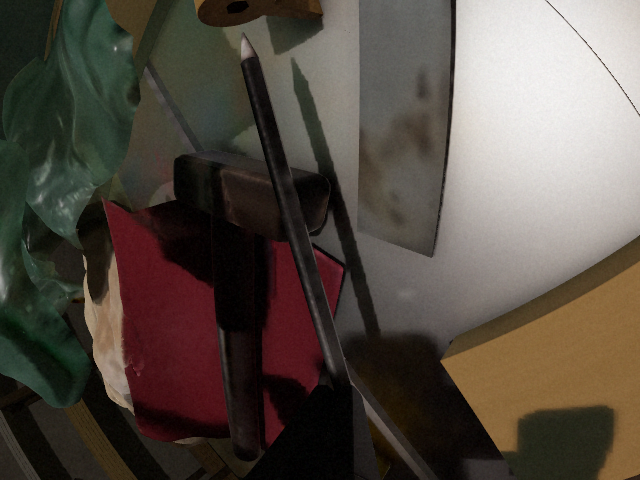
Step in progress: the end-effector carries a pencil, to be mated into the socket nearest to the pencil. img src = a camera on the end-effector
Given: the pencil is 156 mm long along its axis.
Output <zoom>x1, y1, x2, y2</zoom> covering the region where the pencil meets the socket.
<zoom>200, 0, 320, 120</zoom>
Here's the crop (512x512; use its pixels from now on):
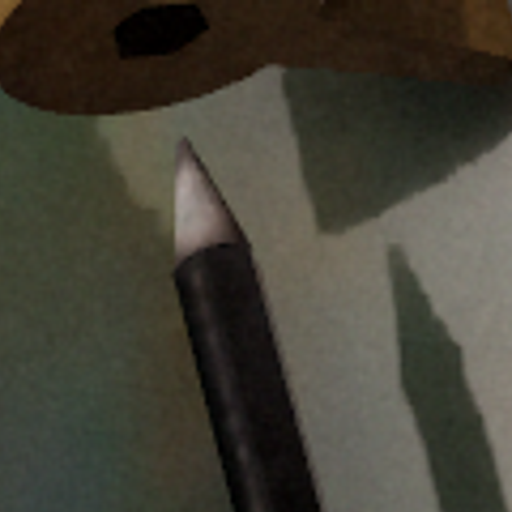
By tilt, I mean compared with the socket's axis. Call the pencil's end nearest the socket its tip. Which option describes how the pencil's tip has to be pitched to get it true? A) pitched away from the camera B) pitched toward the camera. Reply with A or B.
B
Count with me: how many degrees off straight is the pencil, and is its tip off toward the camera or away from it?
4 degrees, away from the camera.
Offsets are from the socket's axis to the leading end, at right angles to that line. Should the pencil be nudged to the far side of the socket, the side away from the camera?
No
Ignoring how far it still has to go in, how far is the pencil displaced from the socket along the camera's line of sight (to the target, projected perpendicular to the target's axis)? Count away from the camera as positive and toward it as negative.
+9.4 mm
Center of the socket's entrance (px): [157, 31]
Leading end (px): [182, 141]
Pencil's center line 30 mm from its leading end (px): [264, 454]
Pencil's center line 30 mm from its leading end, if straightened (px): [261, 462]
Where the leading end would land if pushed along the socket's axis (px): [169, 85]
